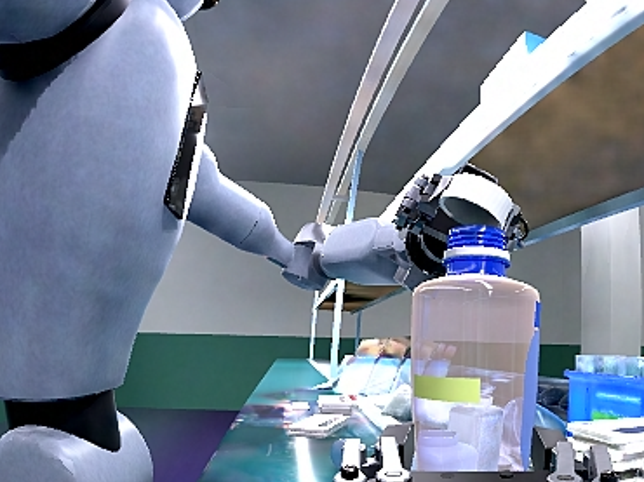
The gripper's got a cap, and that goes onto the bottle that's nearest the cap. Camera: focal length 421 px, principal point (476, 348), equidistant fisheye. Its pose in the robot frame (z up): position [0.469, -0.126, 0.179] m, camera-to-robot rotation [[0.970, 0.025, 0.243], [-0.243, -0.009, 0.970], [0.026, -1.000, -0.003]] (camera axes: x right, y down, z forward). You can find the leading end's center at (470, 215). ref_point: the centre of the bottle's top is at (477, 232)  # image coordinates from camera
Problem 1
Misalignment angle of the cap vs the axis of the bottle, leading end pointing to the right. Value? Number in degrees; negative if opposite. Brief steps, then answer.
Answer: Leading end at (470, 215)
10 mm back along its center line: (478, 200)
If it were straight, that would be at (470, 198)
The difference has a component of 7.4 px to the right
At about 1.87 px/mm, that's 7.4 / 1.87 = 4.0 mm
Its tail end leans asin(4.0 / 10) = 24° that way, so its leading end points to the left
Answer: -24

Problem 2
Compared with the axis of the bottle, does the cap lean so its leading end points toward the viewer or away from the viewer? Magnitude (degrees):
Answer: Toward, 6°

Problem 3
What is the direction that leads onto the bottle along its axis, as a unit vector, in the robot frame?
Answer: [0.00, 0.00, -1.00]

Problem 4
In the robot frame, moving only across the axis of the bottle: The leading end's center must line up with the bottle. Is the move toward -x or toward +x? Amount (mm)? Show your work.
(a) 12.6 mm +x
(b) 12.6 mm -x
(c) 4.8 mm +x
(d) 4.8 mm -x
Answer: Move to the right ≈ 3.9 mm, along [0.97, -0.23, 0.00]
Move away from the viewer ≈ 4.3 mm, along [0.23, 0.97, 0.00]
x: 3.9 × 0.97 + 4.3 × 0.23 = 4.8 mm
Answer: c

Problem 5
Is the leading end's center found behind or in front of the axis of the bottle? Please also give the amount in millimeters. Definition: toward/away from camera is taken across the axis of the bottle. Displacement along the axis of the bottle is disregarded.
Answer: Hard to tell from this view: somewhere between 14.0 mm in front and 1.0 mm behind. I'd look again from closer, or from another side.

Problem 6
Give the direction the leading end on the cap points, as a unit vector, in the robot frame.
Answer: [-0.40, 0.00, -0.91]
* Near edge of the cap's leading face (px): (471, 201)
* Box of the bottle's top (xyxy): [449, 224, 505, 239]
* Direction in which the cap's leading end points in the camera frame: [-0.42, 0.90, -0.09]
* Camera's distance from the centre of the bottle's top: 22.8 cm
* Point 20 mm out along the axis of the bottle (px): (477, 197)
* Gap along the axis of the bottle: 8.1 mm
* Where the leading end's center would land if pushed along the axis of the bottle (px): (469, 230)
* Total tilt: 24°
